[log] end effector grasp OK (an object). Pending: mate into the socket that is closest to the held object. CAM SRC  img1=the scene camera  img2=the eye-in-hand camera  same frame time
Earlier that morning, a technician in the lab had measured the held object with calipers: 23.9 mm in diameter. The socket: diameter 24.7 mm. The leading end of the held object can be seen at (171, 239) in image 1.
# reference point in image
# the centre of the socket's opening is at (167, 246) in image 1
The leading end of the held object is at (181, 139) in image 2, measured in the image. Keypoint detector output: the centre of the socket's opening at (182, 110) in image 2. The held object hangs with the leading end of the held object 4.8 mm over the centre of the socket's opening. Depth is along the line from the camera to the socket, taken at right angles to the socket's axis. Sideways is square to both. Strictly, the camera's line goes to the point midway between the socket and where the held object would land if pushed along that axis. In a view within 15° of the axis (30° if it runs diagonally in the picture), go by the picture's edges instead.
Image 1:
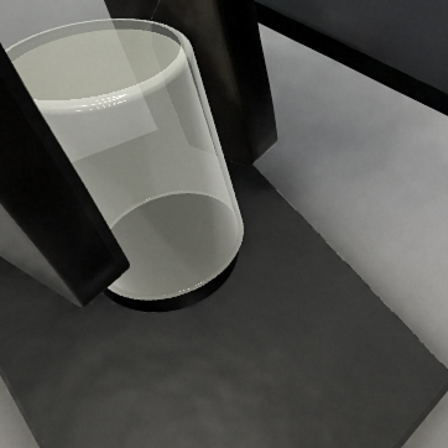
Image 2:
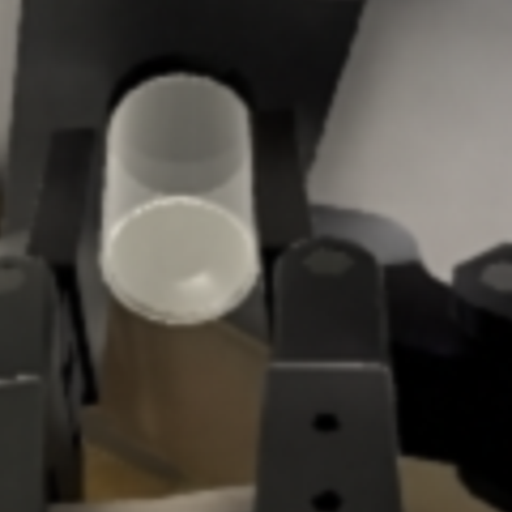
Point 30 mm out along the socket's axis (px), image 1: (142, 124)
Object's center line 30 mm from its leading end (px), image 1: (102, 79)
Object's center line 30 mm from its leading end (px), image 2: (179, 250)
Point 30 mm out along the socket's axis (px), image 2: (184, 252)
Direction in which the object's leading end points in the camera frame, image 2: [0.04, -0.43, 0.90]
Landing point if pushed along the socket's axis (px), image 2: (181, 118)
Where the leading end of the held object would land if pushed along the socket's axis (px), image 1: (174, 253)

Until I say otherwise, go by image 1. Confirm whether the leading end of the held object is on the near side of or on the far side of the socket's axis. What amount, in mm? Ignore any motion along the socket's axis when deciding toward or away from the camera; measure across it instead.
Near side, 1.7 mm

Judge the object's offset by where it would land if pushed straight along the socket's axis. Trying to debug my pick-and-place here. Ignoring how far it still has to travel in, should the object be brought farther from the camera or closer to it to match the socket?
Farther

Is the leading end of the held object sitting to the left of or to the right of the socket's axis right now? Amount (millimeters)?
Right, 0.8 mm

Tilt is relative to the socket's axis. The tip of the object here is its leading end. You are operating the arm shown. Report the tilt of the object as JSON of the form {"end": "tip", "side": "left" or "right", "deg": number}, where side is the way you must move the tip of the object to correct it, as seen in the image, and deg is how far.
{"end": "tip", "side": "left", "deg": 7.9}

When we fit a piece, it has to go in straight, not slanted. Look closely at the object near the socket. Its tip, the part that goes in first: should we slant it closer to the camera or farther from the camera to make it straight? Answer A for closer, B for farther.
B

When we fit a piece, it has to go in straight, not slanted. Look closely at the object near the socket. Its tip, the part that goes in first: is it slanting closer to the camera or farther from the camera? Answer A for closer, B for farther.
A

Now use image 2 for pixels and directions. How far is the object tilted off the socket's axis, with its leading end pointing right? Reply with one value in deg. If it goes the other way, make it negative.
1.0
